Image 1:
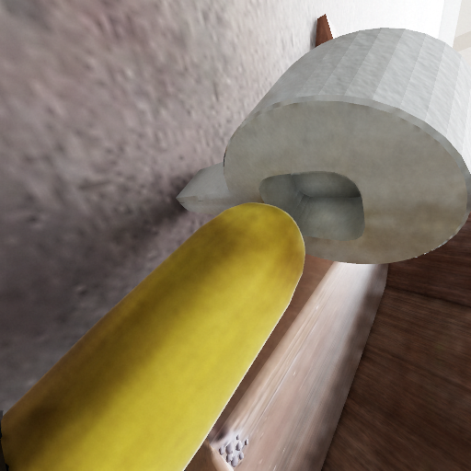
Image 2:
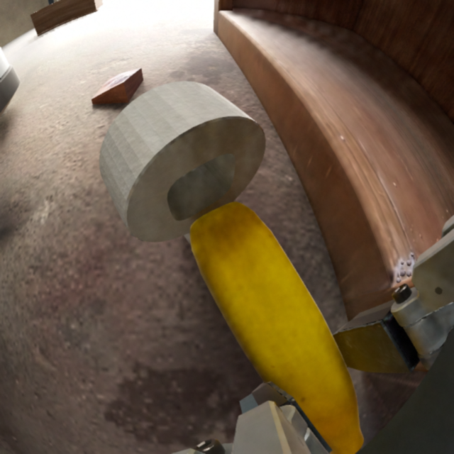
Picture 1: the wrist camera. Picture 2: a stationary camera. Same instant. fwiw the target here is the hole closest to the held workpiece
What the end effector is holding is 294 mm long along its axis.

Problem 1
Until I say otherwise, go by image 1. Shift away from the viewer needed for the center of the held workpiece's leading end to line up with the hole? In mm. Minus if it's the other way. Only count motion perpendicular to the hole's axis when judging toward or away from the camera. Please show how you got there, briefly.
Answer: Image 1: leading end at [274, 226], hole at [306, 210]
Image 2: leading end at [213, 217], hole at [203, 189]
Let g be the gap along the axis, d the offset away from image 1's camera, and s the offset to the right in image 1
s ≈ -7.3 mm
In image 1 it looks 8.9 mm out along the axis: 0.81 g + 0.59 d + 0.04 s = 8.9
In image 2 it looks -4.1 mm across the axis (right is positive): 0.58 d + 0.81 s = -4.1
Solving: g = 9.1 mm, d = 3.1 mm
Answer: -3.1

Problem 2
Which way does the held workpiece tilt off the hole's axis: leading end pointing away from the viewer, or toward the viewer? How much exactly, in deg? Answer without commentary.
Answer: away, 2°

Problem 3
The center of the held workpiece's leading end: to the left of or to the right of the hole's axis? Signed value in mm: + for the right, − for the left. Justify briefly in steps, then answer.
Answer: Leading end at [274, 226], hole at [306, 210]
Gap along the axis ≈ 9.2 mm
Pushed straight in, it lands at [285, 206]
Its miss has a component of 21.2 px to the left
Scale that way ≈ 2.92 px/mm
Offset = 21.2 / 2.92 = 7.3 mm
Answer: -7.3

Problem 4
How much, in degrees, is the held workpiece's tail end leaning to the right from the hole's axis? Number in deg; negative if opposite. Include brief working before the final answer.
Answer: Leading end at [274, 226]
50 mm back along its center line: [163, 358]
If it were straight, that would be at [189, 379]
The difference has a component of 32.3 px to the left
At about 3.9 px/mm, that's 32.3 / 3.9 = 8.3 mm
Its tail end leans asin(8.3 / 50) = 10° that way, so its leading end points to the right
Answer: -10
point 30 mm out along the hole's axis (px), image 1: [267, 290]
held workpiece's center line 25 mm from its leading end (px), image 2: [243, 269]
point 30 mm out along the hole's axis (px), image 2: [250, 247]
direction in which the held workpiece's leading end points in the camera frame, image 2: [-0.49, -0.85, 0.21]
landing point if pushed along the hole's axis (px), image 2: [200, 201]
